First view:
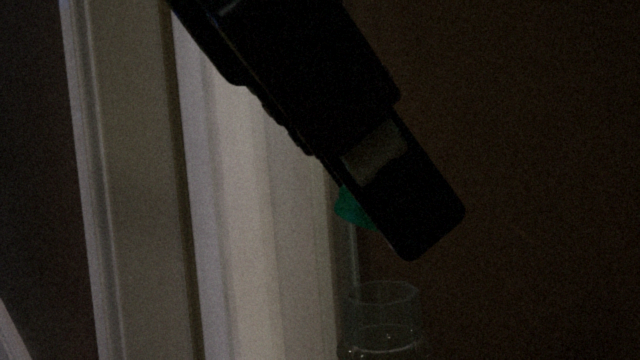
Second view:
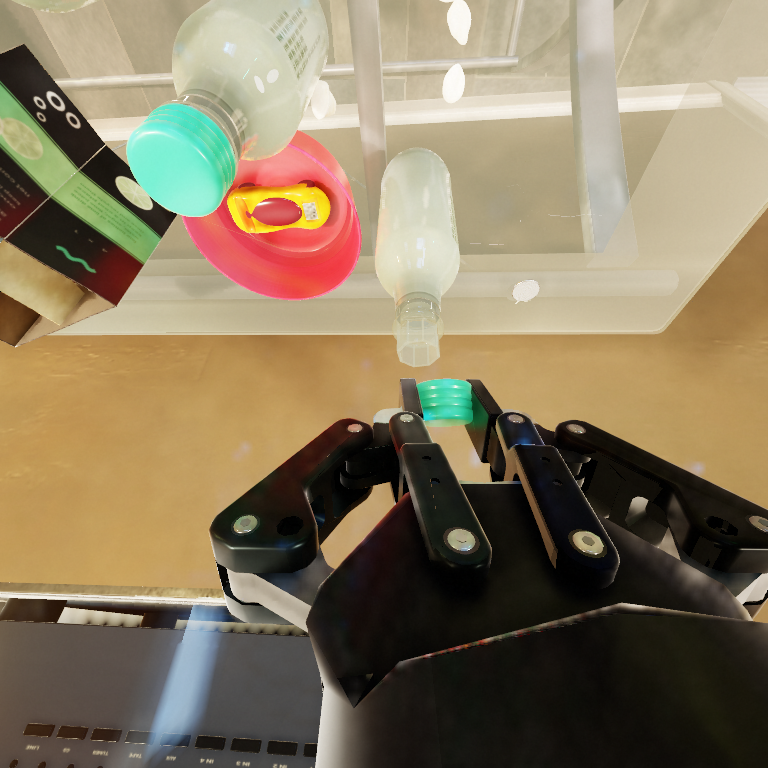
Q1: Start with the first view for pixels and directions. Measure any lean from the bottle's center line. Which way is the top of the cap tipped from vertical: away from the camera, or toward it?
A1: away
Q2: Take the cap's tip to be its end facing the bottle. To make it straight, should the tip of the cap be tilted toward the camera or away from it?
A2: The tip should be tilted 8° away from the camera.
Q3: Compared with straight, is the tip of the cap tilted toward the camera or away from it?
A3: The tip is tilted 8° toward the camera.
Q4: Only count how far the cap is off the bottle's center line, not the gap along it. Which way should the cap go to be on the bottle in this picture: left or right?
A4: left
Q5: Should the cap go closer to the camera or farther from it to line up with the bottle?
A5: Closer
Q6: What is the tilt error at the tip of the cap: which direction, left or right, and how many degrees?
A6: Left, 19°
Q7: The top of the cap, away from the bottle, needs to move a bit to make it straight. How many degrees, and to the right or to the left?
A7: 19° to the left
